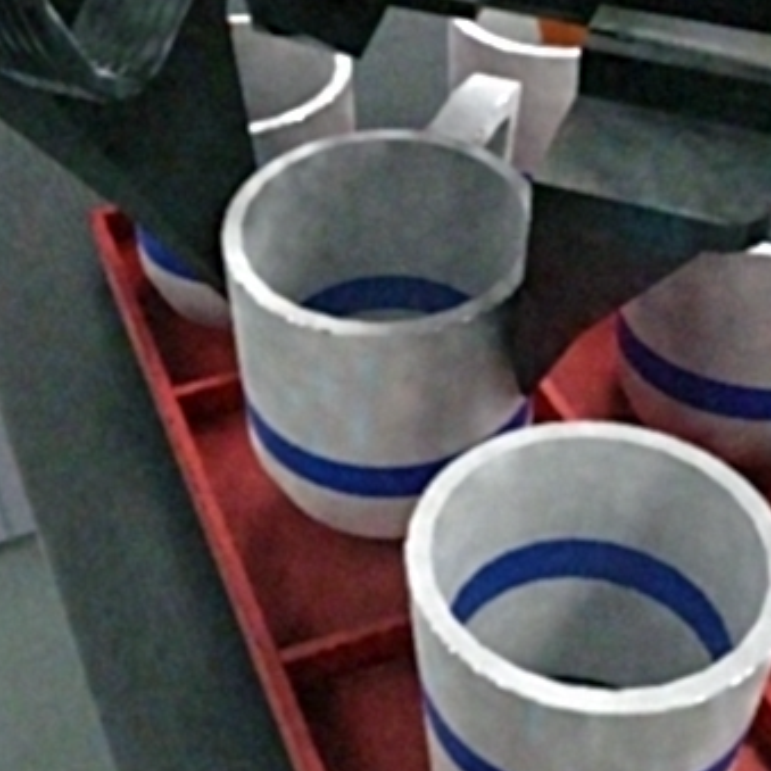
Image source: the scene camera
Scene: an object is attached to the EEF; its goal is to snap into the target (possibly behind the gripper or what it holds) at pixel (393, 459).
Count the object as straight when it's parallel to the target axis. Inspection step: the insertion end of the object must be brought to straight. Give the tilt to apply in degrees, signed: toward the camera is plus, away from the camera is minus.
4°
